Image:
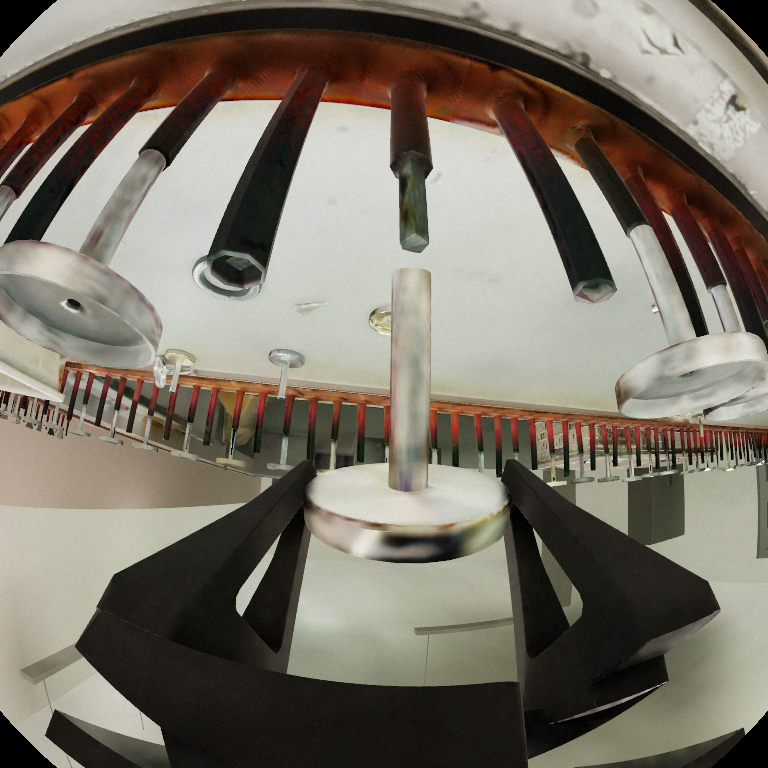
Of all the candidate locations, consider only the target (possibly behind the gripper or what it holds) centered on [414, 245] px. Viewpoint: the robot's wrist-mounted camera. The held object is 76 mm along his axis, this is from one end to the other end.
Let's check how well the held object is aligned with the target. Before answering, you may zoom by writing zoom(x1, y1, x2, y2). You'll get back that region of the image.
zoom(350, 210, 500, 360)
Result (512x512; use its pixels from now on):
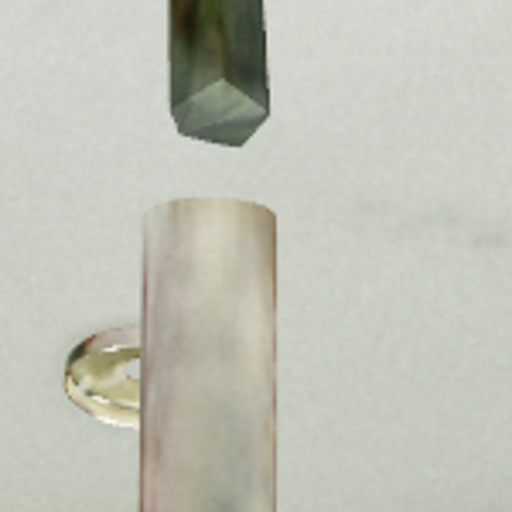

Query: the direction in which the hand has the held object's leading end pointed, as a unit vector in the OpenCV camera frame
[0.02, -1.00, -0.01]

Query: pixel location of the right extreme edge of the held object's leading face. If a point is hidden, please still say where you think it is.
(276, 219)

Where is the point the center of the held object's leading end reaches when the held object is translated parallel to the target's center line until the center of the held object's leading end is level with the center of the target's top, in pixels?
(209, 183)

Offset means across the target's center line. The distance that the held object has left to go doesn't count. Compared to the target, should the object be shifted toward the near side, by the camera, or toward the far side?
Toward the near side, 9.0 mm.

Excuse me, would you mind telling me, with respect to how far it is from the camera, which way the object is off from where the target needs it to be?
Too far from the camera

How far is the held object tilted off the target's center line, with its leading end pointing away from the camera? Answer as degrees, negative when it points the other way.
-20

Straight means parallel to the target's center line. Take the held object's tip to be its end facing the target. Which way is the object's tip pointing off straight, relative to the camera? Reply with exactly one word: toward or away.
toward

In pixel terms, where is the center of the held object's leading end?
(209, 218)

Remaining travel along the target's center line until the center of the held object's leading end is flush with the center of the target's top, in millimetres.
4.1 mm

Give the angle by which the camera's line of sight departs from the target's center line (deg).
48

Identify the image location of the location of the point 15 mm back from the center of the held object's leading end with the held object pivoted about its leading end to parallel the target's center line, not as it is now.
(206, 356)

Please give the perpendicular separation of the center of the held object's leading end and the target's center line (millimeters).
9.0

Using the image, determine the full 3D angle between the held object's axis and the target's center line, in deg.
20
